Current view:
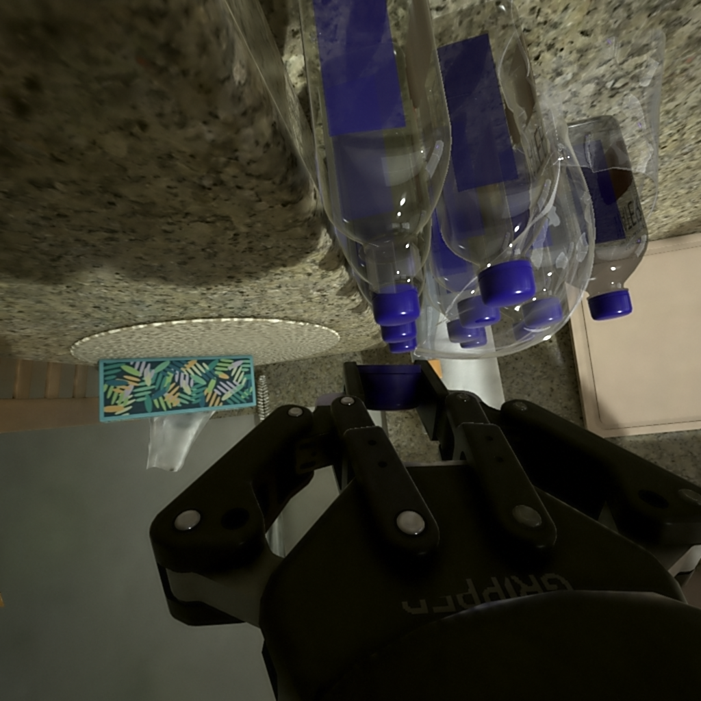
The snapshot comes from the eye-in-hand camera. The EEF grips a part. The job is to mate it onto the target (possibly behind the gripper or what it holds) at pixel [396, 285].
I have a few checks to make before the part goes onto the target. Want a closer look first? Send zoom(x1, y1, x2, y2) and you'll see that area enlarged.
zoom(270, 220, 510, 460)
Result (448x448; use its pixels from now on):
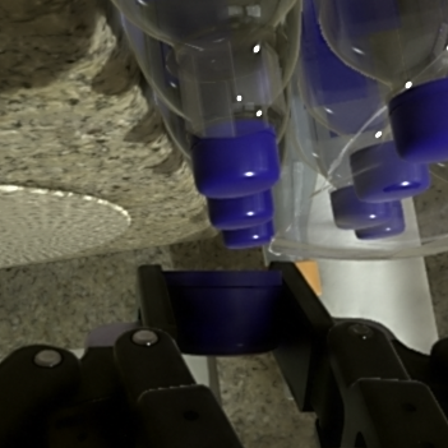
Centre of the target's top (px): [236, 122]
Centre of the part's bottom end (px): [219, 270]
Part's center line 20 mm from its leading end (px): [220, 350]
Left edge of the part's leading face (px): [158, 270]
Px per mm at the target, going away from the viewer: 1.3
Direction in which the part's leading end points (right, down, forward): [0.00, -1.00, 0.04]
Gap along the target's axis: 36.9 mm
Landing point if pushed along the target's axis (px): [200, 130]
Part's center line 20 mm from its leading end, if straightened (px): [230, 350]

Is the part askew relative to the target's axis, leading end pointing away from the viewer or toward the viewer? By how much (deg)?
Toward, 5°

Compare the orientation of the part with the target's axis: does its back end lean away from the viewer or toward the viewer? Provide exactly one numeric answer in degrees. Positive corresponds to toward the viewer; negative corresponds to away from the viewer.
-5

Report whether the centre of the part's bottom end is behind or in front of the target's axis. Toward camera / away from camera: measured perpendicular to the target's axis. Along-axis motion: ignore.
Behind

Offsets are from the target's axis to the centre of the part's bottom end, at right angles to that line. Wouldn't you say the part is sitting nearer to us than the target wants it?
No

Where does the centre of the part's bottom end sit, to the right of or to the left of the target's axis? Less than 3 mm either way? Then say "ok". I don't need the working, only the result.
Left
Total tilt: 9°
